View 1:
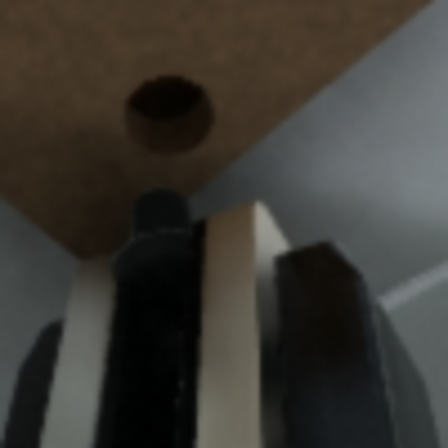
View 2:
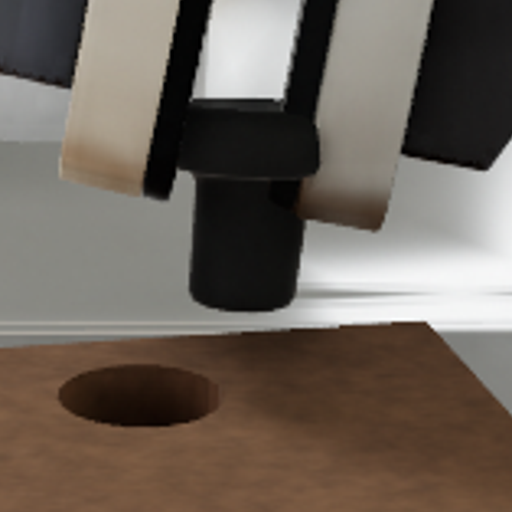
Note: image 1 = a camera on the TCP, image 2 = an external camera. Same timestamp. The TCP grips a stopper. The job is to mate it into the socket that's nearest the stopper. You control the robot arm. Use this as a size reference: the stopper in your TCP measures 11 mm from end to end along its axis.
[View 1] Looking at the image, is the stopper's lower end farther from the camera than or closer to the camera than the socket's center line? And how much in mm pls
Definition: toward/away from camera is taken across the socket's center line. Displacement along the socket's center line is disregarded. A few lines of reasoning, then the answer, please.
View 1: leading end at (159, 205), socket at (168, 116)
View 2: leading end at (240, 306), socket at (141, 395)
Let g be the gap along the axis, d the offset away from view 1's camera, and s the offset to the right in view 1
s ≈ -2.2 mm
In view 1 it looks 8.4 mm out along the axis: 0.51 g + 0.86 d + 0.02 s = 8.4
In view 2 it looks 4.9 mm out along the axis: 0.93 g + 0.33 d + 0.15 s = 4.9
Solving: g = 2.7 mm, d = 8.2 mm
Answer: Farther, 8.2 mm
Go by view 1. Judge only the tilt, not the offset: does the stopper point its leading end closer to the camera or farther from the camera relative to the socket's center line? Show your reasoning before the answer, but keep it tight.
If it were straight, the stopper would be seen about 36° from end-on
It's seen about 46° from end-on
Its rear end leans 46 - 36 = 10° farther from the camera, so its leading end points closer to the camera
Answer: Closer
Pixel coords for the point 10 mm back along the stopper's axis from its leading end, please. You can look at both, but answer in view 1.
(169, 288)
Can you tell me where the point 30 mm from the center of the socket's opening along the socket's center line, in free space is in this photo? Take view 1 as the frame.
(209, 353)
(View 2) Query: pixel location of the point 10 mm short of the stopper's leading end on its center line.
(257, 126)
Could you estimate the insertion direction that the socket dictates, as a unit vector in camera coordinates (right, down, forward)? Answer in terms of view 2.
[-0.03, 0.94, 0.33]
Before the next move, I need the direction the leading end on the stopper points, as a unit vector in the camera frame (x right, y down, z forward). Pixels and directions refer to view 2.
[-0.09, 0.98, 0.19]
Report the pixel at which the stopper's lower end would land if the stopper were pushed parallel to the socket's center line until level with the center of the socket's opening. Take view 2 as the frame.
(240, 351)
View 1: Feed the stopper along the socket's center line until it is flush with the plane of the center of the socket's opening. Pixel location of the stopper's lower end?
(157, 190)
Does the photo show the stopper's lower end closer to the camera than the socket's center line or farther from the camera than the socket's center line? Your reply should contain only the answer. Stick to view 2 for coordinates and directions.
Farther
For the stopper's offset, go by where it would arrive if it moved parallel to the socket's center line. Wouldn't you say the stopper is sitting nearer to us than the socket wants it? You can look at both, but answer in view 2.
No
